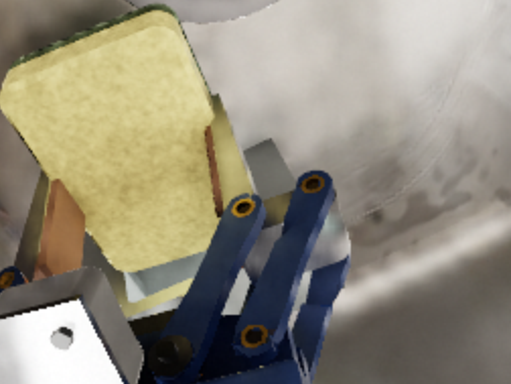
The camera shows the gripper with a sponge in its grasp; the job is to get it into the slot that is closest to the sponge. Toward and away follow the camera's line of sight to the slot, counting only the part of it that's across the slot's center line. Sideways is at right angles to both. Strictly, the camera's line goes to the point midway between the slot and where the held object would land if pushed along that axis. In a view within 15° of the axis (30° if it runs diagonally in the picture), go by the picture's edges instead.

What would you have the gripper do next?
Tilt the sponge's back end 4° farther from the camera, pivoting on its leading end. Roll it 8° counterclockwise, as seen from its back end. Shift the sponge 6.2 mm closer to the camera. Then guide it straight in.
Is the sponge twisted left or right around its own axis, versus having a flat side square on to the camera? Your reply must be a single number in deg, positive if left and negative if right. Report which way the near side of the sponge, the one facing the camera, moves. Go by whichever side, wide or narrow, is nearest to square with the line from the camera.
18
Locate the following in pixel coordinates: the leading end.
[188, 239]
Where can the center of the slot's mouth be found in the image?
[196, 253]
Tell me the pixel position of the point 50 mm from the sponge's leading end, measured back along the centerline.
[137, 150]
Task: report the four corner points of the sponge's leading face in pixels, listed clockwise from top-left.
[126, 241], [251, 201], [259, 236], [125, 276]
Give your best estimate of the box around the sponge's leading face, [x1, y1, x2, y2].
[125, 201, 259, 276]
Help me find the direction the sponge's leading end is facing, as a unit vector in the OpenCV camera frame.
[0.34, 0.74, 0.57]
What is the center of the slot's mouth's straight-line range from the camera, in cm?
23.3 cm
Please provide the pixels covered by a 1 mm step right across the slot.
2.5
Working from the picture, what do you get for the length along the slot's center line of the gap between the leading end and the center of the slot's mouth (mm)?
3.3 mm
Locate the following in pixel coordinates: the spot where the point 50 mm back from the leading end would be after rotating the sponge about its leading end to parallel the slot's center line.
[133, 147]
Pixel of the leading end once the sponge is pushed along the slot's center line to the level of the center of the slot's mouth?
[192, 244]
